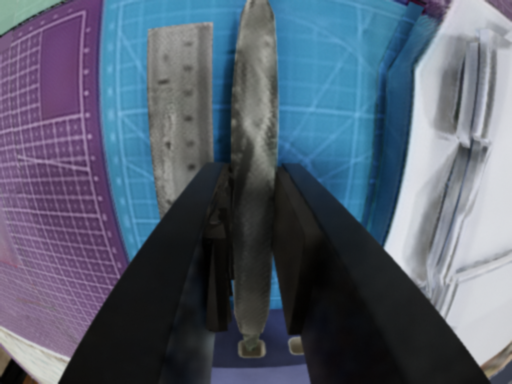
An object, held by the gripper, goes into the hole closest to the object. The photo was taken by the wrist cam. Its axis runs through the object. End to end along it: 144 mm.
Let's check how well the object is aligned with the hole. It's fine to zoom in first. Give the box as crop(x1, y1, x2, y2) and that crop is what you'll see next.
crop(210, 274, 320, 384)
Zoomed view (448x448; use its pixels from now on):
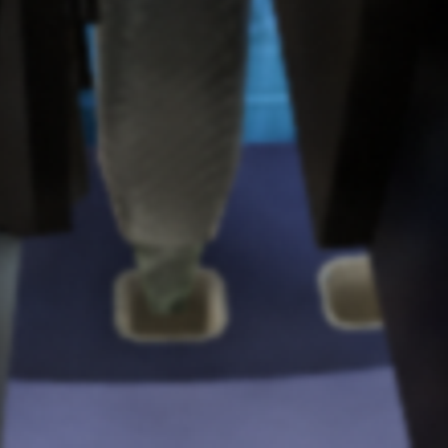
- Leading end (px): (167, 312)
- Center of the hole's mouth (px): (169, 303)
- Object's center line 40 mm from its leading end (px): (169, 58)
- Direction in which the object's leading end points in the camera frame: [-0.02, 0.97, 0.25]
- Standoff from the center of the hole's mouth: 5.4 mm
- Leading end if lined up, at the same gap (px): (169, 282)
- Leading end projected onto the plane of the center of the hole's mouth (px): (167, 333)

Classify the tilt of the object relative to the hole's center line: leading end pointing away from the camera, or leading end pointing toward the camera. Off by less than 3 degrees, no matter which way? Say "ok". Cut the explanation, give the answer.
Toward

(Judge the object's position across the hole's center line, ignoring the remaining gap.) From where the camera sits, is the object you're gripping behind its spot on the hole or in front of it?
In front

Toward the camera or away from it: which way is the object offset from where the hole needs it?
Toward
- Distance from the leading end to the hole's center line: 4.5 mm
